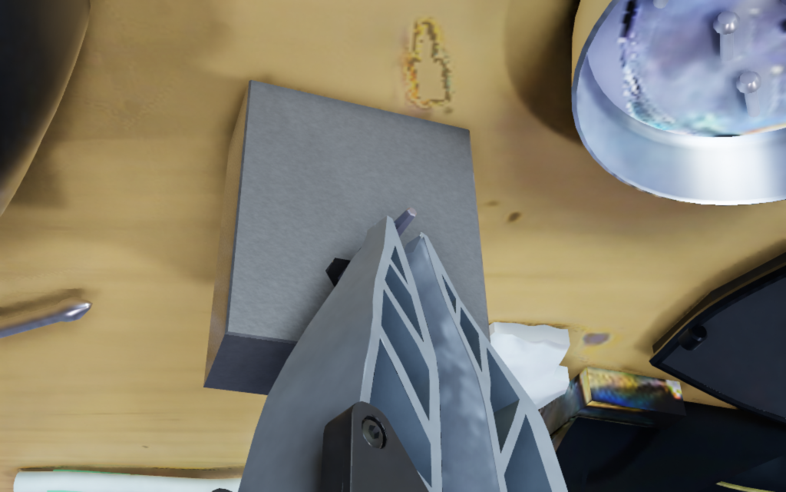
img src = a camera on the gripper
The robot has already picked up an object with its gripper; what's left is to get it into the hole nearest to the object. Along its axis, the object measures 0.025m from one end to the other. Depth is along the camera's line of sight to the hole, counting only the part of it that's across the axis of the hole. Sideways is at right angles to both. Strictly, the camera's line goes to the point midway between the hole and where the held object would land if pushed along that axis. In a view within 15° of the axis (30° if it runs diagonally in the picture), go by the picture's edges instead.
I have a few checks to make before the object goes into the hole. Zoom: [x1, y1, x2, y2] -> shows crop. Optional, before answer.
[270, 190, 460, 380]
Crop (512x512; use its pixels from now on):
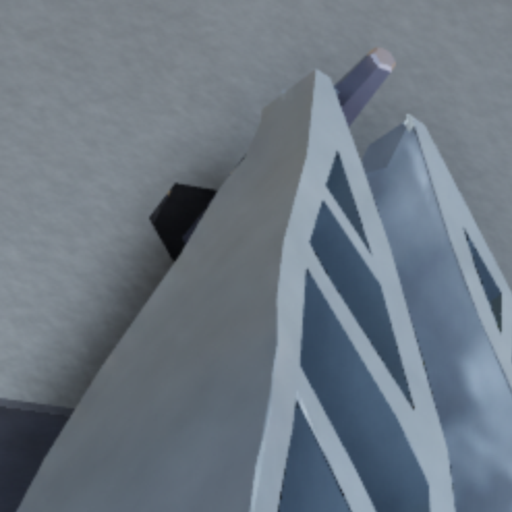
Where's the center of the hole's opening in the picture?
(200, 226)
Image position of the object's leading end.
(220, 255)
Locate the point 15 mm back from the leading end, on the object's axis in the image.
(313, 136)
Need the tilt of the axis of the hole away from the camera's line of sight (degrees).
36.2
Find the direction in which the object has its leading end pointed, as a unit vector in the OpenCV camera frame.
[-0.47, 0.60, 0.65]
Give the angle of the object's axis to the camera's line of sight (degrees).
46.0
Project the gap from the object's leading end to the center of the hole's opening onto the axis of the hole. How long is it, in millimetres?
2 mm
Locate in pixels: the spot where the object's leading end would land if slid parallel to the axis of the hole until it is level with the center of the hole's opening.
(211, 271)
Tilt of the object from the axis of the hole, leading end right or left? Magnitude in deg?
5.5° left
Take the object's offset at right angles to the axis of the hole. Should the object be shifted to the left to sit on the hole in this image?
Yes
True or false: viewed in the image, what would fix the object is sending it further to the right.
False
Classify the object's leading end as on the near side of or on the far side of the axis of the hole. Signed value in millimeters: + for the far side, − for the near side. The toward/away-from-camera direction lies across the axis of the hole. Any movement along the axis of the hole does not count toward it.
-3
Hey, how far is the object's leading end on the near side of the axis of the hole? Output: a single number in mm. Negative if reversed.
3
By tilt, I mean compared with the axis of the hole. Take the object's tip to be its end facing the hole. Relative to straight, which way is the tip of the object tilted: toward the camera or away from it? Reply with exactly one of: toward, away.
toward
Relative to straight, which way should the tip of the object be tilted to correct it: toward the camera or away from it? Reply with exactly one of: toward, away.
away
